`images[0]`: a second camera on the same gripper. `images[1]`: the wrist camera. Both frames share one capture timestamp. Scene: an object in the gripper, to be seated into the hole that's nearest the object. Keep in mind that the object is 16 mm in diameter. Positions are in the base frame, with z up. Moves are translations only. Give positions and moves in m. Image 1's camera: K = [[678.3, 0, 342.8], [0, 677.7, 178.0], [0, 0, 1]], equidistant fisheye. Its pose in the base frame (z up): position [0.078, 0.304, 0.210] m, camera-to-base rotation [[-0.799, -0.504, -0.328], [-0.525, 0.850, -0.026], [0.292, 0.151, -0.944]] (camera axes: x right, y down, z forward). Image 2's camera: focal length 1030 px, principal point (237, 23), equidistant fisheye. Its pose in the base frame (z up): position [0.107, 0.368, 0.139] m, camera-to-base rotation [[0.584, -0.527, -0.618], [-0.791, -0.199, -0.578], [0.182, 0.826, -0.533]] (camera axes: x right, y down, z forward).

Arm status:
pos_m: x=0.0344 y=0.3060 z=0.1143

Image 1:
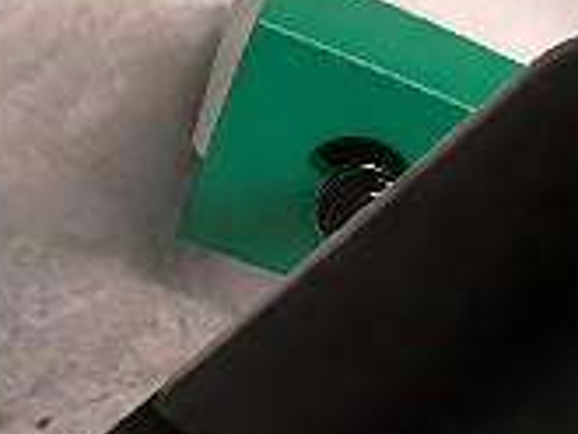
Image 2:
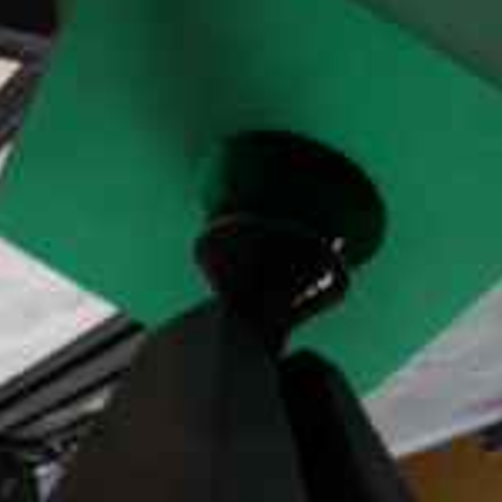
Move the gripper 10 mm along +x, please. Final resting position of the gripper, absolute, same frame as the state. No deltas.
x=0.0444 y=0.3060 z=0.1143

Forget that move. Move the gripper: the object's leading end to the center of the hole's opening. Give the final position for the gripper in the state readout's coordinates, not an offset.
x=0.0347 y=0.3042 z=0.1115
